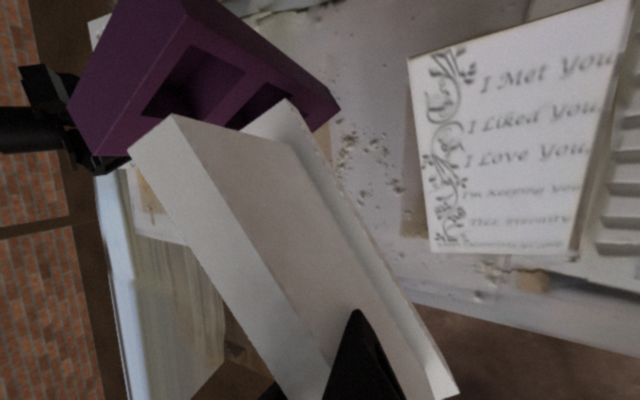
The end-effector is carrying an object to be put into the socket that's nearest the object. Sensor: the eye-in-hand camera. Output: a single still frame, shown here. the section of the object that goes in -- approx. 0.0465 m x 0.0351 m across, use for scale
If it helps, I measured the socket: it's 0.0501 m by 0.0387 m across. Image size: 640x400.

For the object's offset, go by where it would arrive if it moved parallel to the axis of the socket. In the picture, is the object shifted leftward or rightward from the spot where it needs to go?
It's shifted rightward.
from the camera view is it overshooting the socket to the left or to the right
to the right
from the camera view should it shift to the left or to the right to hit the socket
to the left
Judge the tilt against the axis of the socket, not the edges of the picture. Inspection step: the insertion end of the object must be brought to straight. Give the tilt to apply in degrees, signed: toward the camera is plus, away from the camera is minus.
-6°
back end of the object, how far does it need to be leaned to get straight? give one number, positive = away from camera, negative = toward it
-6°
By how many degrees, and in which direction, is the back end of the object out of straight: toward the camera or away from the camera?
6°, away from the camera
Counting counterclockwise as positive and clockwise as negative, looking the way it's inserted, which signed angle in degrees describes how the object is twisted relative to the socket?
-12°
